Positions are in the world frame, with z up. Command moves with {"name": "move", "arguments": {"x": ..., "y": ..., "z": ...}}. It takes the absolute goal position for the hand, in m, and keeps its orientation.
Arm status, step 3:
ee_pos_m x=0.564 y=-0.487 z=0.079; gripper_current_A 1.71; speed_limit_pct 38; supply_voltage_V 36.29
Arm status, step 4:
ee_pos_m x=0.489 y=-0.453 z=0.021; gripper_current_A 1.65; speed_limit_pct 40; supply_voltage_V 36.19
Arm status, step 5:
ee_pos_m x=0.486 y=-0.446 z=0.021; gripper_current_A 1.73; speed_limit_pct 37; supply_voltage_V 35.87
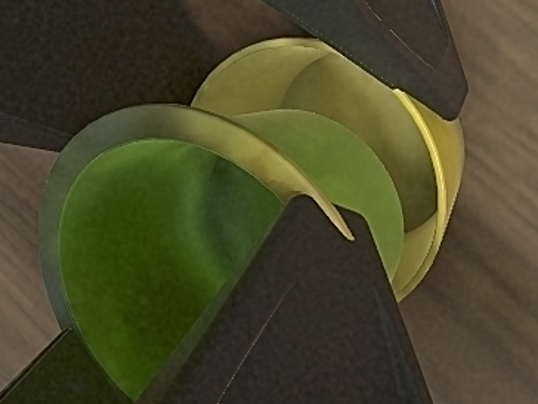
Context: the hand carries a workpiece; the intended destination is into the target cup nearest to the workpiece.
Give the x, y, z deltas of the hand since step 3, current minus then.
x=-0.078 y=0.041 z=-0.058

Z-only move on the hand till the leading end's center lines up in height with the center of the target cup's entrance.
{"name": "move", "arguments": {"x": 0.486, "y": -0.446, "z": 0.020}}

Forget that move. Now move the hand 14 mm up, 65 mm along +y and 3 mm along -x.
{"name": "move", "arguments": {"x": 0.483, "y": -0.381, "z": 0.035}}
